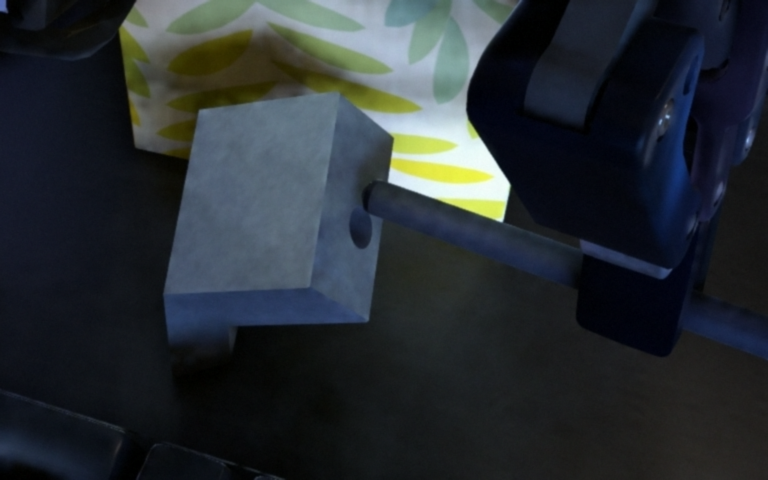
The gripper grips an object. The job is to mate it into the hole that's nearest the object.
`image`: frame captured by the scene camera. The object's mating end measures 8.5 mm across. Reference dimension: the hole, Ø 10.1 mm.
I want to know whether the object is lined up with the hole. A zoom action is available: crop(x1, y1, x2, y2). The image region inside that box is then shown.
crop(330, 100, 500, 270)
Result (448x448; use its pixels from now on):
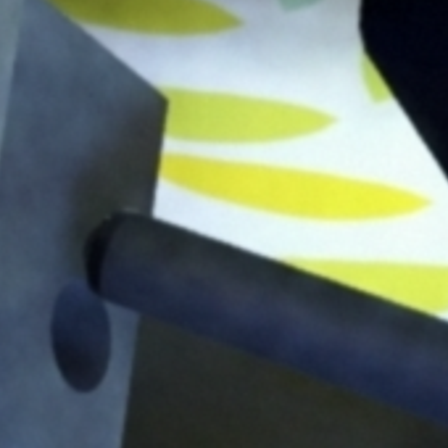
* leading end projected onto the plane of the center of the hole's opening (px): (75, 245)
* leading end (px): (89, 244)
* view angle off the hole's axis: 58°
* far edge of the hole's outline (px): (111, 332)
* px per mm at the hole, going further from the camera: 6.0
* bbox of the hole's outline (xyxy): [51, 278, 111, 392]
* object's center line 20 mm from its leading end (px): (288, 315)
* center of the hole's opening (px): (81, 335)
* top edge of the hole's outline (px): (77, 278)
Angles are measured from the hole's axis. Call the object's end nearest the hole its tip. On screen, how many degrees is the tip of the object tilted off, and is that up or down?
22°, up
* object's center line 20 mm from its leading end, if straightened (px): (288, 227)
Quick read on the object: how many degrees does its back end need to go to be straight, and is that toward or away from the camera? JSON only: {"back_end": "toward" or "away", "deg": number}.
{"back_end": "toward", "deg": 5}
